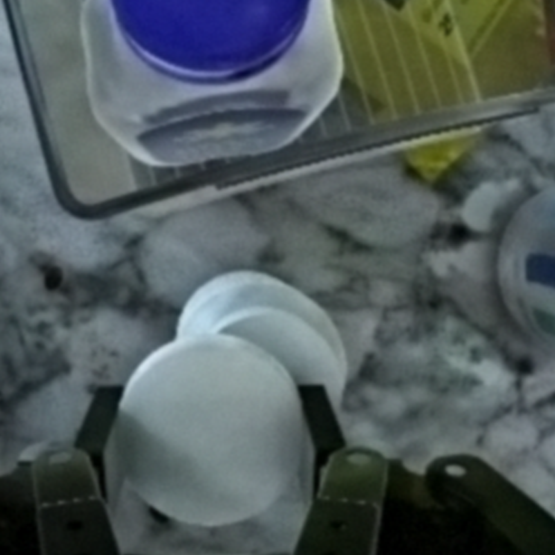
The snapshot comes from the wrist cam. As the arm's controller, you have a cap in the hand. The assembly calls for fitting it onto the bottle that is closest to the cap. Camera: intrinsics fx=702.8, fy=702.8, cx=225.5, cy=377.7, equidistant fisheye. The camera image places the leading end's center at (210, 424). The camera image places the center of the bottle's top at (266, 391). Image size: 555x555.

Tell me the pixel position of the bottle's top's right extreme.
(343, 390)
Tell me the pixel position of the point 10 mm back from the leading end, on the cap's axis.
(211, 437)
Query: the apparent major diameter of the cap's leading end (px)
183 px
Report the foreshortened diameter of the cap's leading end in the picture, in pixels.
173 px
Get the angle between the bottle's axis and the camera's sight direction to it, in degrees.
14°
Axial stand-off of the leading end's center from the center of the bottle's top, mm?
Can't tell exactly when looking along the axis: about 3 to 23 mm. A side view would settle it.
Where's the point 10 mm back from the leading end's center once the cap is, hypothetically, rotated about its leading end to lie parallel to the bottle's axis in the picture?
(211, 435)
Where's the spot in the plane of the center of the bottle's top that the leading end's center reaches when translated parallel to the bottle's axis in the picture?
(210, 416)
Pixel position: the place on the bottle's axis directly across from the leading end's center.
(269, 397)
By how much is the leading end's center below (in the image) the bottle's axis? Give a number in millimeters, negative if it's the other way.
6.7
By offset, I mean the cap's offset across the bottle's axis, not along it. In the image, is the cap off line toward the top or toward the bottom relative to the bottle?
Toward the bottom
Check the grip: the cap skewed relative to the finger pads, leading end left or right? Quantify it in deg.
left, 1°
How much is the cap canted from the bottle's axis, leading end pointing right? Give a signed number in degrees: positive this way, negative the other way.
0
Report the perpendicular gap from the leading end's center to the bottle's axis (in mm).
16.1 mm
